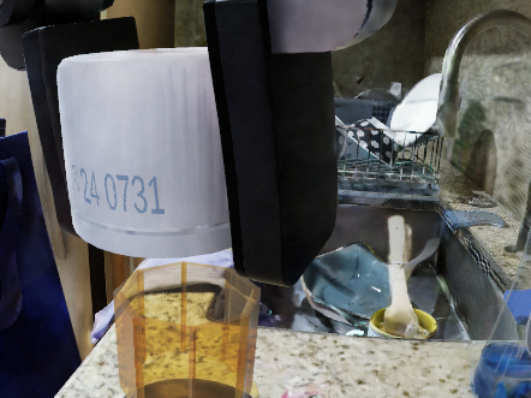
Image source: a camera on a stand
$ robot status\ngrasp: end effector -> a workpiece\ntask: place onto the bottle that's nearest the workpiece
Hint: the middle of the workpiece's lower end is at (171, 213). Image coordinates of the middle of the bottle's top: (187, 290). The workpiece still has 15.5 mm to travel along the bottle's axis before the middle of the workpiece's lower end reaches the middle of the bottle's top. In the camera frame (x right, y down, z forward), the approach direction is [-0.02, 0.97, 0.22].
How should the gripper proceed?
Tilt the workpiece's top 3 degrees right and 4 degrees farther from the camera, pivoting on its lower end. Move the workpiece 3 mm right and 4 mm farther from the camera. Then guide it straight on.
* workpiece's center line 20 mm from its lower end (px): (165, 83)
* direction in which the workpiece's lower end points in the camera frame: [0.03, 0.96, 0.28]
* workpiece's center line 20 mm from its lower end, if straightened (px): (172, 82)
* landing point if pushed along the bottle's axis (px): (171, 300)
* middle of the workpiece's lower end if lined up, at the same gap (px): (189, 206)
